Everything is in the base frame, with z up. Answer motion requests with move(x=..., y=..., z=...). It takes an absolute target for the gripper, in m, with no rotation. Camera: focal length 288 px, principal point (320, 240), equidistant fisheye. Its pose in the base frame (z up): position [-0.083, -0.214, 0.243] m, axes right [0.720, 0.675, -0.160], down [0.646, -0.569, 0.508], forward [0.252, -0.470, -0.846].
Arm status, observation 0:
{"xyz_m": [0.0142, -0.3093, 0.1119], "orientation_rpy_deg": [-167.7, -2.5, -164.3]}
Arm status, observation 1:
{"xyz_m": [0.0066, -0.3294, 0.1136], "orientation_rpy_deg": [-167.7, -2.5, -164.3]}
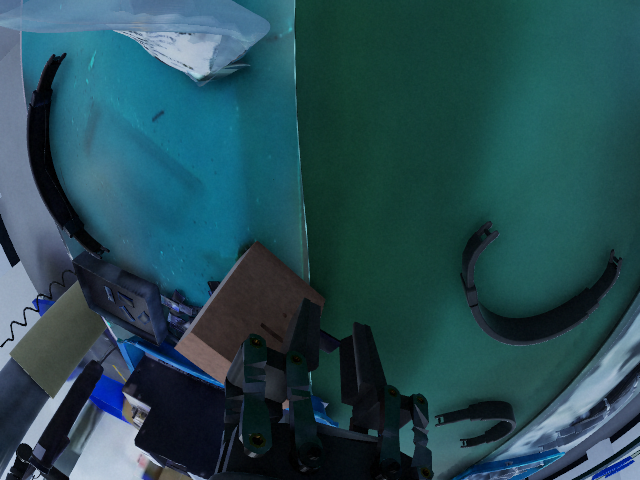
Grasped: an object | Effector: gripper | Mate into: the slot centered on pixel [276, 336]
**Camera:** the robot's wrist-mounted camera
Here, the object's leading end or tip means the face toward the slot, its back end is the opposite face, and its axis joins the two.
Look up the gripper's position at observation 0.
[0.0142, -0.3093, 0.1119]
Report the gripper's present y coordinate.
-0.3294
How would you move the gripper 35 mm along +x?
move(x=0.0416, y=-0.3294, z=0.1136)
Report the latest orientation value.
[-167.7, -2.5, -164.3]
